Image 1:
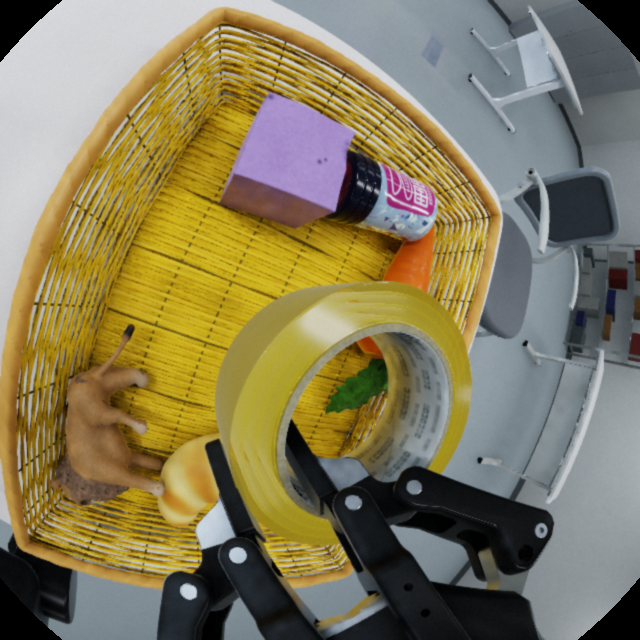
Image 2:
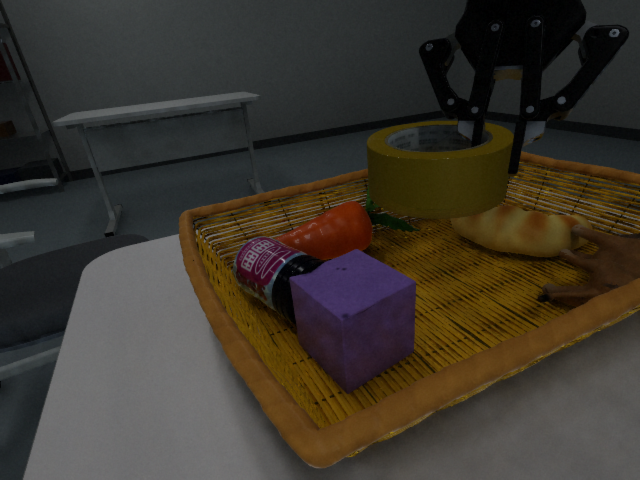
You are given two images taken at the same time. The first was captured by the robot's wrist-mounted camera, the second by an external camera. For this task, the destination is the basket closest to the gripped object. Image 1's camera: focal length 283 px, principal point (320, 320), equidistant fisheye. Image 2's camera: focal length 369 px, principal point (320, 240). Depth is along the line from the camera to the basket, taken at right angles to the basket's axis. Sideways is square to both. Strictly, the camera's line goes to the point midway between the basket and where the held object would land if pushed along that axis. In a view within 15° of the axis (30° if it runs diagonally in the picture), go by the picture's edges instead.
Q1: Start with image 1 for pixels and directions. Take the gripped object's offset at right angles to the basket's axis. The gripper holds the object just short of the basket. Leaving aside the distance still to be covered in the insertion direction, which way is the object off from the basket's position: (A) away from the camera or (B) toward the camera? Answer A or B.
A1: A

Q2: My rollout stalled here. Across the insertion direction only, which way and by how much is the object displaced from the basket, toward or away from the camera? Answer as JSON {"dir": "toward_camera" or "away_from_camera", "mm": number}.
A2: {"dir": "away_from_camera", "mm": 18.9}

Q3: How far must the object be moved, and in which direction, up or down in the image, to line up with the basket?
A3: 3.8 mm up

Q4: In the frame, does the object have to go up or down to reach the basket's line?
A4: It has to go up in the frame.

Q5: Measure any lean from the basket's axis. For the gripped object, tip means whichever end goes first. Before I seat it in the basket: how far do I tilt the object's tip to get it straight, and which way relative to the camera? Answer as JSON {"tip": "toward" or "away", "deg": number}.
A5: {"tip": "toward", "deg": 3}

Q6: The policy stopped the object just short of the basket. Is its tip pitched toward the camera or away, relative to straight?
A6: Its tip is pitched away from the camera.
